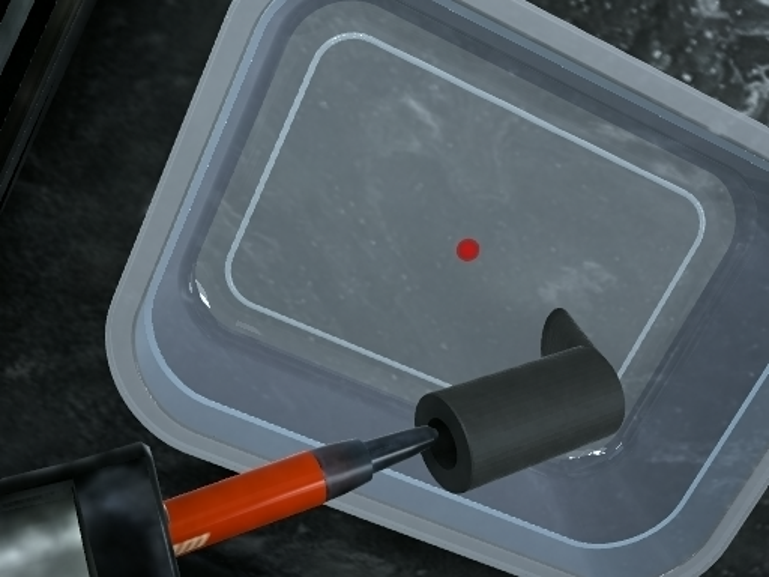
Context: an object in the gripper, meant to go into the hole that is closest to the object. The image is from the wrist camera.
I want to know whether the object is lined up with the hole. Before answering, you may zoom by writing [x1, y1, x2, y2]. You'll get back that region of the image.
[240, 270, 520, 550]
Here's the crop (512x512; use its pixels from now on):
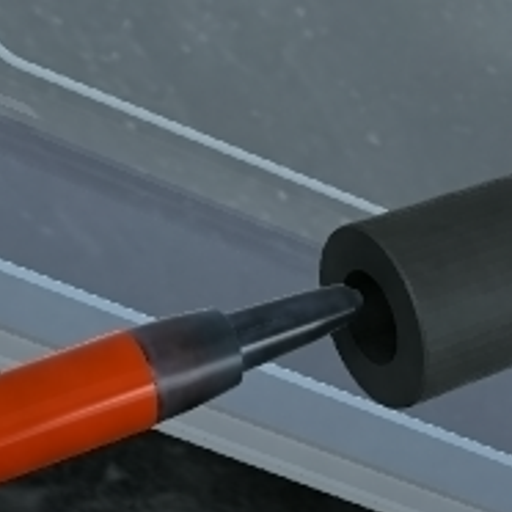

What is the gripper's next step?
Move the object 3.1 mm toward the bottom of the picture and 3.5 mm away from the viewer. Then push it straight in.

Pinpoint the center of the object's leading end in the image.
(360, 297)

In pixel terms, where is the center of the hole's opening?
(369, 317)

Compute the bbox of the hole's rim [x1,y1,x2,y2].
[342, 269, 397, 365]

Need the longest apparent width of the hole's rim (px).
101

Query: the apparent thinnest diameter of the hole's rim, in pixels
47

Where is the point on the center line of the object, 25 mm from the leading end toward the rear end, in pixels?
(208, 352)

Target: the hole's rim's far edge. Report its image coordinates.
(347, 325)

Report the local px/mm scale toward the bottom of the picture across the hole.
7.0

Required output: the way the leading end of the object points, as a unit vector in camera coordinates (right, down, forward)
[0.85, -0.22, 0.48]

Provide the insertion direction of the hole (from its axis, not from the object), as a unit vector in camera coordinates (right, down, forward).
[0.86, -0.21, 0.46]

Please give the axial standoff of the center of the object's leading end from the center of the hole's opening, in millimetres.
2.2

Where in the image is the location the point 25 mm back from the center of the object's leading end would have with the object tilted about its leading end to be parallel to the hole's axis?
(206, 350)

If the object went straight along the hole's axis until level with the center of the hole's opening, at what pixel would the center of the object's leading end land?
(372, 293)

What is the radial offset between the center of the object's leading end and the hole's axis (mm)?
4.7
